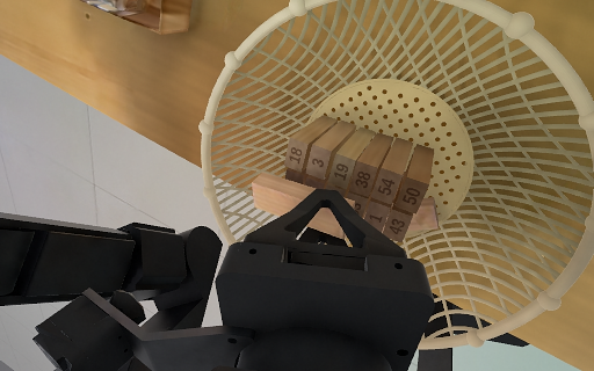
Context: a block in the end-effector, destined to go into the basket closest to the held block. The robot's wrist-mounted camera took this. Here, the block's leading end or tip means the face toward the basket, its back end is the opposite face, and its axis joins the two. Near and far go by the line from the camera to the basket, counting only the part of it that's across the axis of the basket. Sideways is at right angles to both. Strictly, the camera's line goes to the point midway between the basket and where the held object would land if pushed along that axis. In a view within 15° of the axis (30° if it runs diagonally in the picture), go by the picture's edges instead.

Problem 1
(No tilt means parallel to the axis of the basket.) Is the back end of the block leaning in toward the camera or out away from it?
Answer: away
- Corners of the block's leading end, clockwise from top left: [263, 171], [355, 200], [352, 226], [264, 196]
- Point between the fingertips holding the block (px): [325, 207]
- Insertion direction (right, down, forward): [0.40, -0.41, 0.82]
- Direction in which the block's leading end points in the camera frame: [0.47, -0.52, 0.71]
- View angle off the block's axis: 45.5°
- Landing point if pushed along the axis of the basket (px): [309, 194]
